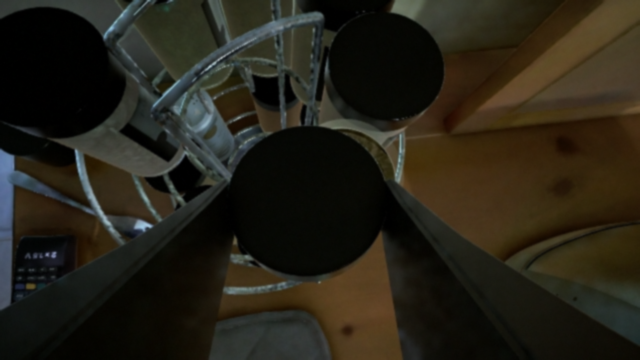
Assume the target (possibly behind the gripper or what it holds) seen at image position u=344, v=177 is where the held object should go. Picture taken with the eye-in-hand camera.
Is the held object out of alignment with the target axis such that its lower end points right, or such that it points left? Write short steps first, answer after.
Lower end at (308, 207)
10 mm back along its center line: (307, 195)
If it were straight, that would be at (310, 203)
The difference has a component of 2.7 px left
At about 3.53 px/mm, that's 2.7 / 3.53 = 0.8 mm
Its upper end leans asin(0.8 / 10) = 5° that way, so its lower end points right
=> right
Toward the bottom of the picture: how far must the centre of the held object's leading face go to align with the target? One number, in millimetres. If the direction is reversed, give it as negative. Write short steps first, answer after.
Lower end at (308, 207), target at (344, 177)
Gap along the axis ≈ 16.1 mm
Pushed straight on, it lands at (306, 212)
Its miss has a component of 34.7 px toward the bottom of the picture
Scale that way ≈ 2.7 px/mm
Offset = 34.7 / 2.7 = 12.9 mm
=> -12.9
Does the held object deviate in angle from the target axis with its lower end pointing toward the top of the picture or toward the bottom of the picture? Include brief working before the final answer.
Lower end at (308, 207)
10 mm back along its center line: (307, 195)
If it were straight, that would be at (310, 203)
The difference has a component of 8.1 px toward the top of the picture
At about 3.51 px/mm, that's 8.1 / 3.51 = 2.3 mm
Its upper end leans asin(2.3 / 10) = 13° that way, so its lower end points toward the bottom of the picture
=> down
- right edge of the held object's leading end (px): (380, 206)
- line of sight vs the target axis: 15°
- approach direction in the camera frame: [-0.08, 0.19, 0.98]
